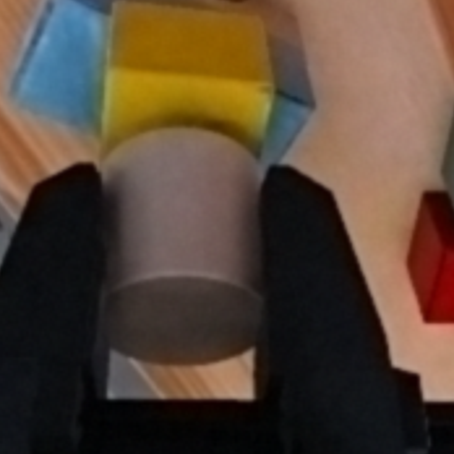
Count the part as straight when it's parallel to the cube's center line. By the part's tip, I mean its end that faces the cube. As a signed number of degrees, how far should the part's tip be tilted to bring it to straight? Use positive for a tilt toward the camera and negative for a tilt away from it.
-14°
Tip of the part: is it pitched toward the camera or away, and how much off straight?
Toward, 14°
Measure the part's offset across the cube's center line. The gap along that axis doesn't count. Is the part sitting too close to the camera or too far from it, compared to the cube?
Too far
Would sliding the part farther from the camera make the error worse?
Yes
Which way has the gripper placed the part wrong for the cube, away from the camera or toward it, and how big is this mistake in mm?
Away from the camera, 3.2 mm.
